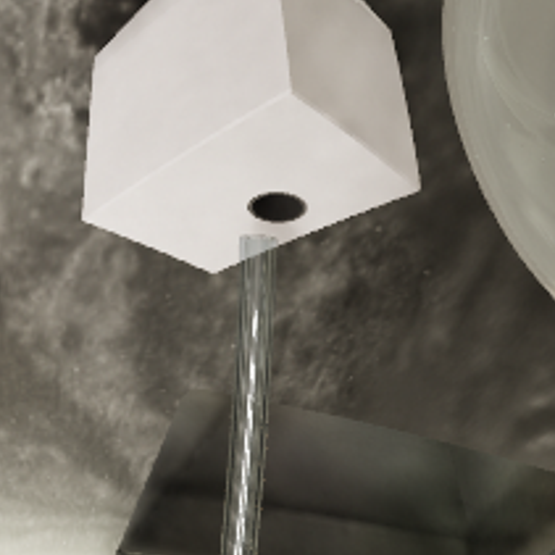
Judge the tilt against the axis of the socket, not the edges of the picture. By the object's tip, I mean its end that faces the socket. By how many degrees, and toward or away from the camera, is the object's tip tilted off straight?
23 degrees, toward the camera.

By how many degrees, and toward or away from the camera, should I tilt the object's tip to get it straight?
23 degrees, away from the camera.

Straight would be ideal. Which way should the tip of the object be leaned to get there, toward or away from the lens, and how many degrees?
Away from the lens, 23°

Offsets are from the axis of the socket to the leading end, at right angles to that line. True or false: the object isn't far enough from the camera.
False

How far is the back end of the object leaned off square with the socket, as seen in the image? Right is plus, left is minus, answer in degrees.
-4°

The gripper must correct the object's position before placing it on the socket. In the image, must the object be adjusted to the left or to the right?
To the right

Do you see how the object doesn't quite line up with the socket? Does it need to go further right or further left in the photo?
It needs to go further right.
